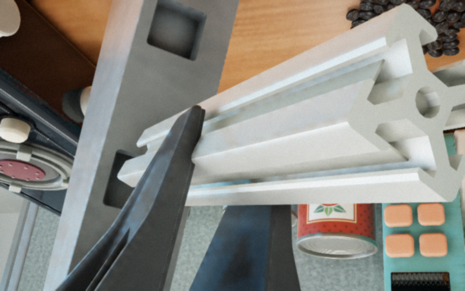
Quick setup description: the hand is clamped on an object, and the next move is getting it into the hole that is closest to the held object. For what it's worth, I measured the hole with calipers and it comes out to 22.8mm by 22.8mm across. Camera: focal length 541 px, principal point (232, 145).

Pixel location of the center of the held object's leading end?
(155, 167)
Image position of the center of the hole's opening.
(136, 183)
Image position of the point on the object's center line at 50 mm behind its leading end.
(207, 155)
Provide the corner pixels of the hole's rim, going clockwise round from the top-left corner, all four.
(117, 148), (169, 163), (156, 217), (101, 204)
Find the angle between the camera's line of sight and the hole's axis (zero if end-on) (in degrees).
14.8°
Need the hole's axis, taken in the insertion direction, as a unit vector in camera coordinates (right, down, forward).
[-0.42, 0.10, 0.90]
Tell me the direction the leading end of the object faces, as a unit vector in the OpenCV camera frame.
[-0.42, 0.11, 0.90]
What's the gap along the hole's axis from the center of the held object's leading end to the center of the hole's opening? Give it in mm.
Can't tell exactly from nearly end-on: roughly 15 to 38 mm. A look from the side would help.
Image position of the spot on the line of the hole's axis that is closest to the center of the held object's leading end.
(154, 180)
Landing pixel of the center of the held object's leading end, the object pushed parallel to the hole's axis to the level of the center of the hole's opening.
(138, 171)
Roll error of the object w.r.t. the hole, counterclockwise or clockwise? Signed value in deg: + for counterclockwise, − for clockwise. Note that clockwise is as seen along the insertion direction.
-16.5
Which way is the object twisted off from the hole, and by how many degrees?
Clockwise, 16.5°
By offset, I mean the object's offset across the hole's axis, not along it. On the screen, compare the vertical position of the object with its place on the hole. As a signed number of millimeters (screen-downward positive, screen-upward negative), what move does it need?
+4.9 mm
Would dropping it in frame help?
Yes
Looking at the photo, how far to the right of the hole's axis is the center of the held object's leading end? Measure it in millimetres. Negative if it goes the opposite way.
+0.5
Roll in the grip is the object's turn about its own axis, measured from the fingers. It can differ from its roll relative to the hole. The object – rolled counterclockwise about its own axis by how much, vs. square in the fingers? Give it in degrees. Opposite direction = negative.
-16.6
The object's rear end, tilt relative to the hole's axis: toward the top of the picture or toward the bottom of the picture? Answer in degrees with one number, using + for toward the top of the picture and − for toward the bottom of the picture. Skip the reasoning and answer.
+0.5
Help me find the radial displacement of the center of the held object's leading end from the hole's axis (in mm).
4.9 mm
